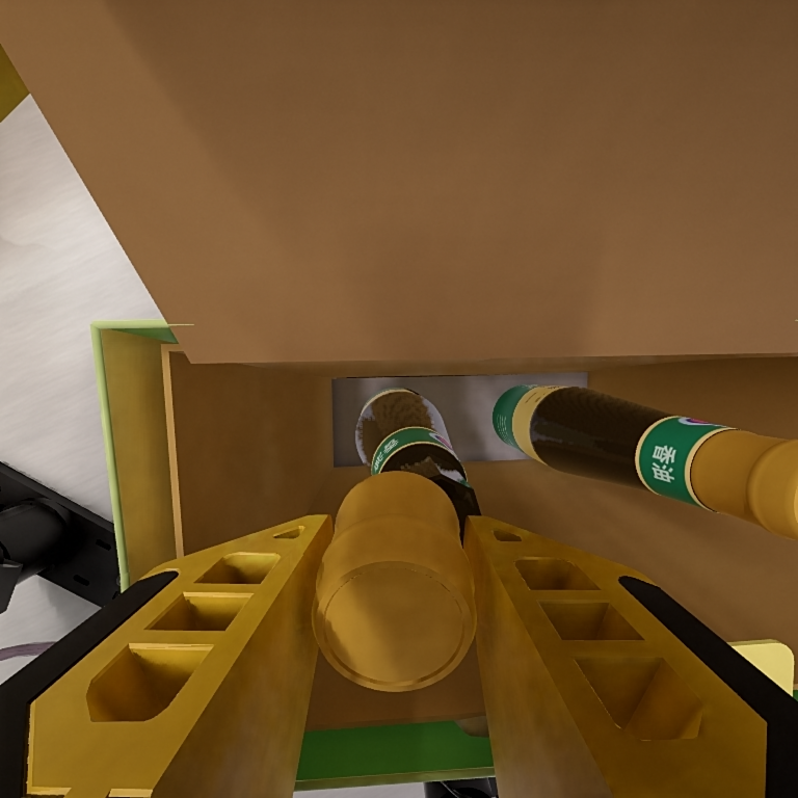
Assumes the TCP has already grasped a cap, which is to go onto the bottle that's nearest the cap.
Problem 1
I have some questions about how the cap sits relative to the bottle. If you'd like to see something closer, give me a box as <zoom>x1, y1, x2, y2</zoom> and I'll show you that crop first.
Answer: <zoom>250, 330, 550, 630</zoom>
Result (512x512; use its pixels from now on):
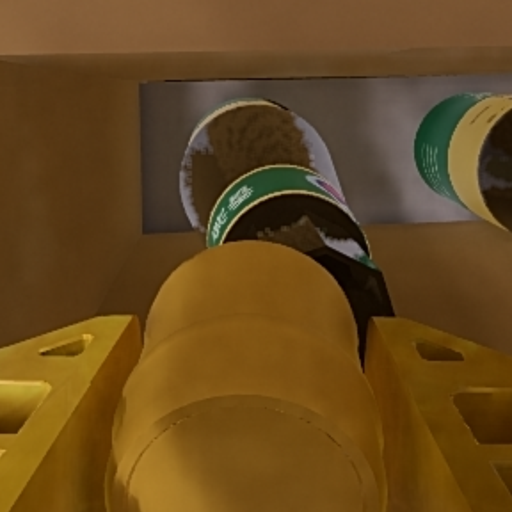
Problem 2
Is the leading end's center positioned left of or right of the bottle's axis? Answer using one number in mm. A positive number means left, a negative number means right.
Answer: +11
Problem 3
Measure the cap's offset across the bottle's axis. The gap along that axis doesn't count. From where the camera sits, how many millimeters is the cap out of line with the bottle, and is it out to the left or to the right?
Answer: 11 mm, to the left
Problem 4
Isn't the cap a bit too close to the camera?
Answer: Yes
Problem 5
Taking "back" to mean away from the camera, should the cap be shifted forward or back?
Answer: back
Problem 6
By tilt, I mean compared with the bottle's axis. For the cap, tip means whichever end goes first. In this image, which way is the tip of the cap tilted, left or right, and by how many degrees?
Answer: Right, 7 degrees
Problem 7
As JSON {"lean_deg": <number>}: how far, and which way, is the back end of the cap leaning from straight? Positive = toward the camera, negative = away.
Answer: {"lean_deg": -8}
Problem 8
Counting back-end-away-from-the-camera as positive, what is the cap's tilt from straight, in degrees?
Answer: 8 degrees
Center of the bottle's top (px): (318, 327)
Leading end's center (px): (251, 335)
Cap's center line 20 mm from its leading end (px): (248, 422)
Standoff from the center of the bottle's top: 4 mm
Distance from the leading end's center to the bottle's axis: 12 mm
